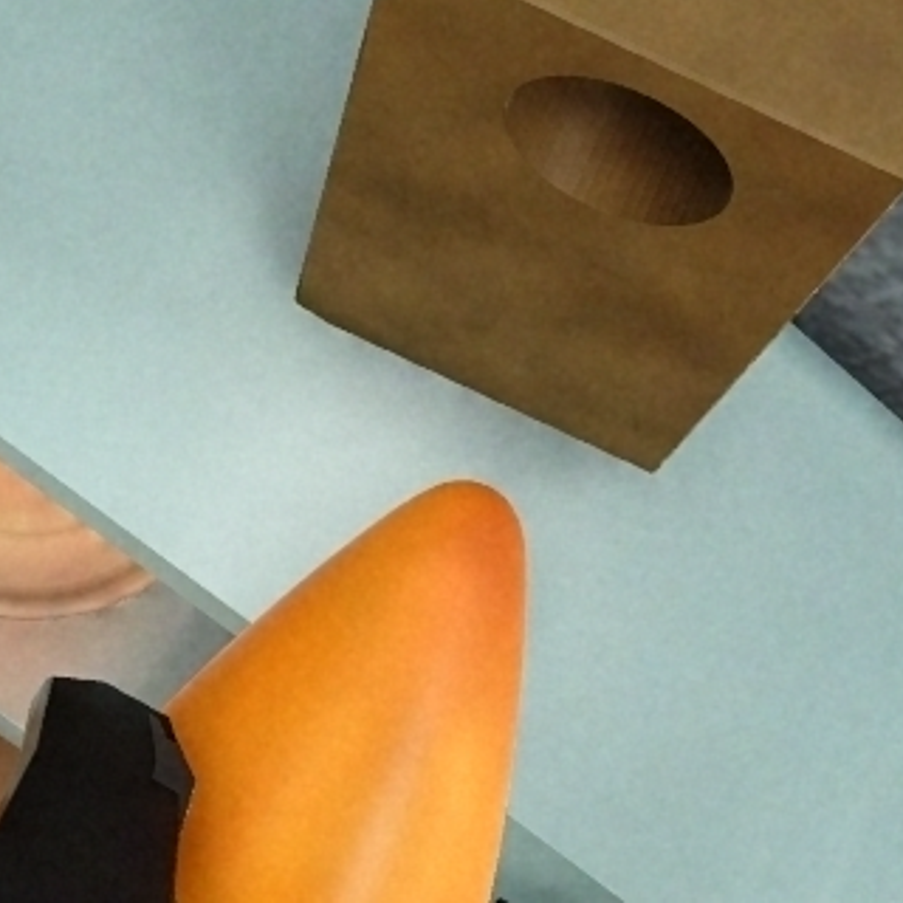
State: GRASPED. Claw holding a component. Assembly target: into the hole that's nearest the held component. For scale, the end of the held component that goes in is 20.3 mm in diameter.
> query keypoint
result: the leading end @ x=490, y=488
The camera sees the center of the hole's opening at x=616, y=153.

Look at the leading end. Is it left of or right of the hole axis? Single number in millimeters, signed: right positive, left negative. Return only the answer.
1.6
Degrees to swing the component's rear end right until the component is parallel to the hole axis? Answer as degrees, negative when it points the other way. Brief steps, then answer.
Leading end at x=490, y=488
30 mm back along its center line: x=310, y=827
If it were straight, that would be at x=336, y=840
The difference has a component of 29.0 px left
At about 13.57 px/mm, that's 29.0 / 13.57 = 2.1 mm
Its rear end leans asin(2.1 / 30) = 4° that way, so its leading end points right
Answer: 4
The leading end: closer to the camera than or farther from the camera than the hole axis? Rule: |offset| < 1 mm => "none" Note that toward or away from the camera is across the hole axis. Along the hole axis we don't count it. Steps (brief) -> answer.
Leading end at x=490, y=488, hole at x=616, y=153
Gap along the axis ≈ 34.6 mm
Pushed straight in, it lands at x=640, y=145
Its miss has a component of 17.6 px closer to the camera
Scale that way ≈ 5.82 px/mm
Offset = 17.6 / 5.82 = 3.0 mm
Answer: Closer
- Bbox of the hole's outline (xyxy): [504, 76, 733, 226]
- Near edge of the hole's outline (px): x=642, y=93
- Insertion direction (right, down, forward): [0.37, -0.83, 0.41]
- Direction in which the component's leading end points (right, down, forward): [0.44, -0.80, 0.41]
